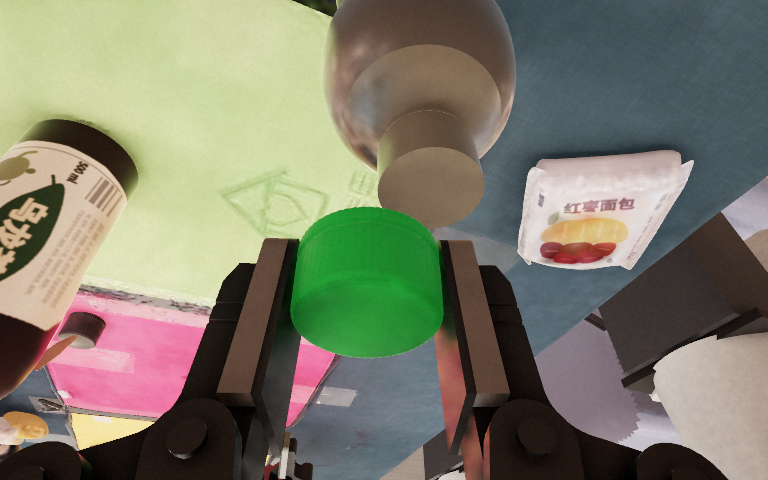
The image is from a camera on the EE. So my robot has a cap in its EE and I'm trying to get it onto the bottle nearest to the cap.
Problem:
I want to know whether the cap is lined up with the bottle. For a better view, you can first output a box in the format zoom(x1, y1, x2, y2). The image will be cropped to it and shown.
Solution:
zoom(210, 60, 550, 400)
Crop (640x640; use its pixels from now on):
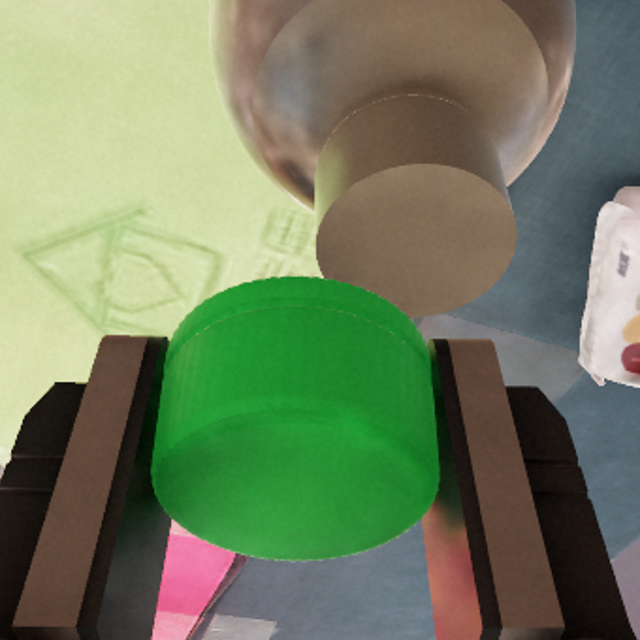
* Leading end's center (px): [299, 368]
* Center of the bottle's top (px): [415, 247]
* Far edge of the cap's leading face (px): [309, 444]
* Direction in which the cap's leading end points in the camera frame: [0.00, -0.73, 0.68]
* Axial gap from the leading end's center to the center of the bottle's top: 16.9 mm
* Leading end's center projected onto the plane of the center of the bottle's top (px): [300, 270]

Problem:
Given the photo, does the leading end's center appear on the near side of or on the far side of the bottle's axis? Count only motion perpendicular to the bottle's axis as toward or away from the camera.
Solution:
Far side

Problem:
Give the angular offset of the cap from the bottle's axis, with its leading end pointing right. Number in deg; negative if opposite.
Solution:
0
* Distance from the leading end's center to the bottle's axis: 15.2 mm
